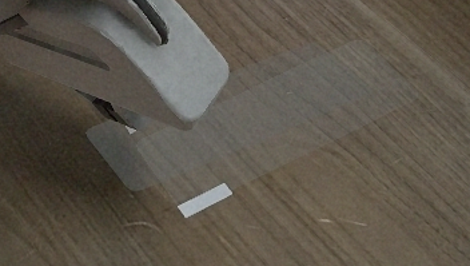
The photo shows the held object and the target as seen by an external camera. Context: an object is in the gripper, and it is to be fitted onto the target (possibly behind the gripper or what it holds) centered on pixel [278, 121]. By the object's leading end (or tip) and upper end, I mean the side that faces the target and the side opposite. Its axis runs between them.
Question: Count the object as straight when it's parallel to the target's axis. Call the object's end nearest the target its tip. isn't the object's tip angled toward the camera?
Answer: yes

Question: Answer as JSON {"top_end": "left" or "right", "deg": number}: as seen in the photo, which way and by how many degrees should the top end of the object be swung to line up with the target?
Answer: {"top_end": "left", "deg": 3}

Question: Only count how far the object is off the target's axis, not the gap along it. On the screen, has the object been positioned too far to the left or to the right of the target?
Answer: It has been positioned too far to the left.

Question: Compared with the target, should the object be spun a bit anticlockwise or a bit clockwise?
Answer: clockwise

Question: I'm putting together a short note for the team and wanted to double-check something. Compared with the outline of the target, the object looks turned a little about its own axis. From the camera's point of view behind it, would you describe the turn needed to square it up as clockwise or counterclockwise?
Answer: Clockwise

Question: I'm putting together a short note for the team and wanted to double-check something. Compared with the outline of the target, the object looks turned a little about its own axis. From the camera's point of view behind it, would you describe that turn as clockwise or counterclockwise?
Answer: Counterclockwise

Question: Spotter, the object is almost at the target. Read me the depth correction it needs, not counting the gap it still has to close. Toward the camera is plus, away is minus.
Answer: -2.1 mm
